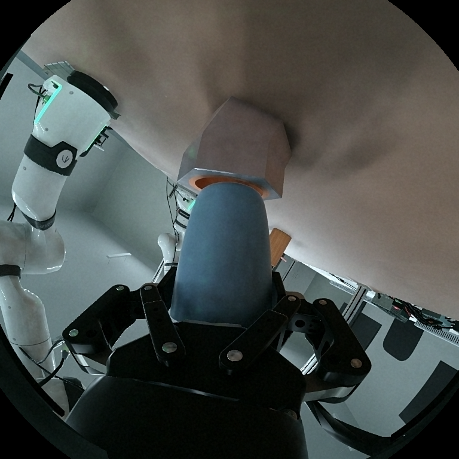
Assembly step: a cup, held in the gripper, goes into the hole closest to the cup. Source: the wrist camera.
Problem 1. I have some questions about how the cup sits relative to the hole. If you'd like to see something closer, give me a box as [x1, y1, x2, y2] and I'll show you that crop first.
[160, 120, 420, 380]
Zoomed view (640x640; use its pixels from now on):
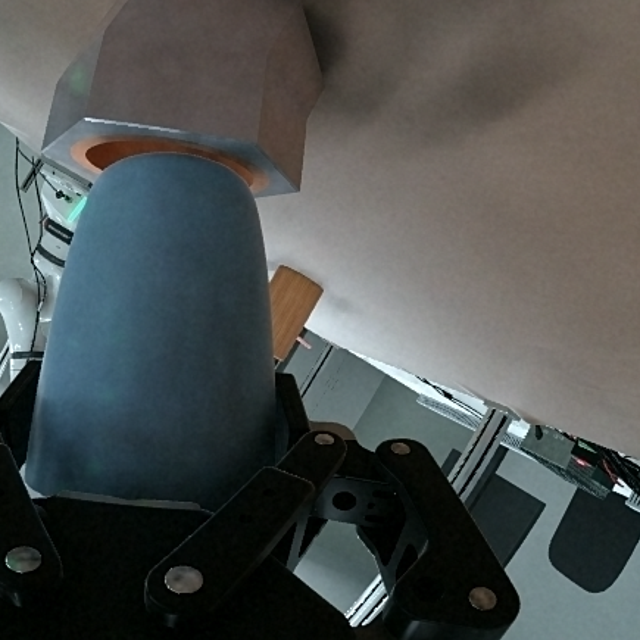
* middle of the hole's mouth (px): x=169, y=170
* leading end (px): x=174, y=182
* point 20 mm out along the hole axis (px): x=161, y=220
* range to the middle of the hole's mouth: 18.4 cm
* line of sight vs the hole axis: 75.0°
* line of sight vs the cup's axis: 63.8°
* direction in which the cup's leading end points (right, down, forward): [0.08, -0.96, 0.27]
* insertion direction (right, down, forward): [0.16, -0.99, 0.06]
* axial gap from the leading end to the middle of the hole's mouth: 7 mm
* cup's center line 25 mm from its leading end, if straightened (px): x=163, y=250
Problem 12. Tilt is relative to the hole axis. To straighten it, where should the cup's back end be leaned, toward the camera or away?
It should be leaned away from the camera.
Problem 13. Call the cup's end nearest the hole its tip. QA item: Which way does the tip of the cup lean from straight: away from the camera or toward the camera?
The tip leans 12.6° away from the camera.
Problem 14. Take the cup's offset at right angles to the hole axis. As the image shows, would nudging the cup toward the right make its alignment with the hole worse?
Yes
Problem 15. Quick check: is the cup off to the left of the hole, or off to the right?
It's off to the right.
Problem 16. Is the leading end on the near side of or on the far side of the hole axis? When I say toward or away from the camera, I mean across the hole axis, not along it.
near side
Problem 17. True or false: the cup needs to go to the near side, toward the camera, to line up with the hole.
False
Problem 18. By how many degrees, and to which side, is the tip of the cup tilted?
3.9° to the left
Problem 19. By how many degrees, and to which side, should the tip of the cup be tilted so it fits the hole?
3.9° to the right
